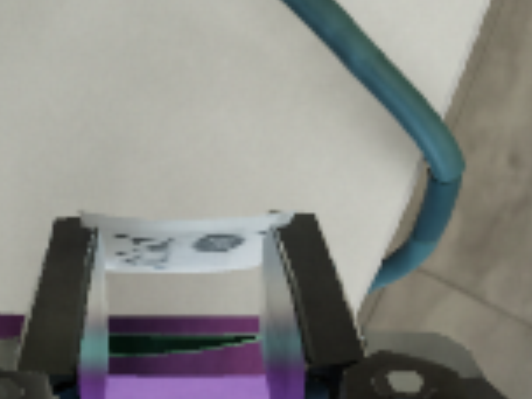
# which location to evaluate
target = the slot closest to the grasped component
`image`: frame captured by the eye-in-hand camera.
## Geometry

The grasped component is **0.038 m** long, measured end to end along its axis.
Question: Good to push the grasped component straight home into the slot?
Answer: No. Tilt the grasped component's rear end 24.1° away from the viewer, pivoting on its leading end. Shift the grasped component 1 mm to the left and 12 mm toward the viewer. Then push it straight in.
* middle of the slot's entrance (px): (170, 346)
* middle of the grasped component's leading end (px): (176, 270)
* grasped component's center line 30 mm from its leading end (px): (185, 230)
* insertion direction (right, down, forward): [0.02, 0.70, 0.71]
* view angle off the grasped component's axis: 10.2°
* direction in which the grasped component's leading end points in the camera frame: [0.01, 0.34, 0.94]
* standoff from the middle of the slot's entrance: 4 mm
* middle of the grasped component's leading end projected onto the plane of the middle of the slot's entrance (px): (176, 284)
